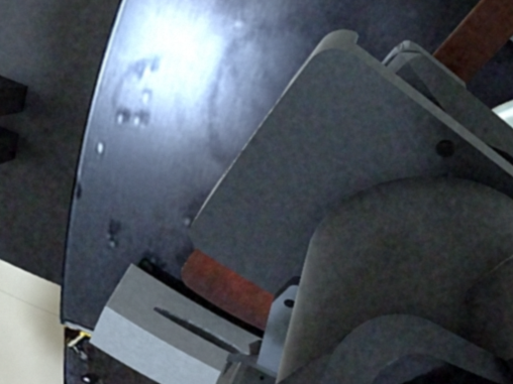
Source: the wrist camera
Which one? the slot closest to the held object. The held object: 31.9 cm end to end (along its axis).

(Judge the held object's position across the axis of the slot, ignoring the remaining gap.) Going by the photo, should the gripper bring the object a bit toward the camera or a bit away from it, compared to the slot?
A bit toward the camera, 9 mm.

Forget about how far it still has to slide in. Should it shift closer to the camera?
Yes

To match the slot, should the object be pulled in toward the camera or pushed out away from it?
Pulled in

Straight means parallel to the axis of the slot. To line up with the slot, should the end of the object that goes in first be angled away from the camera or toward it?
toward
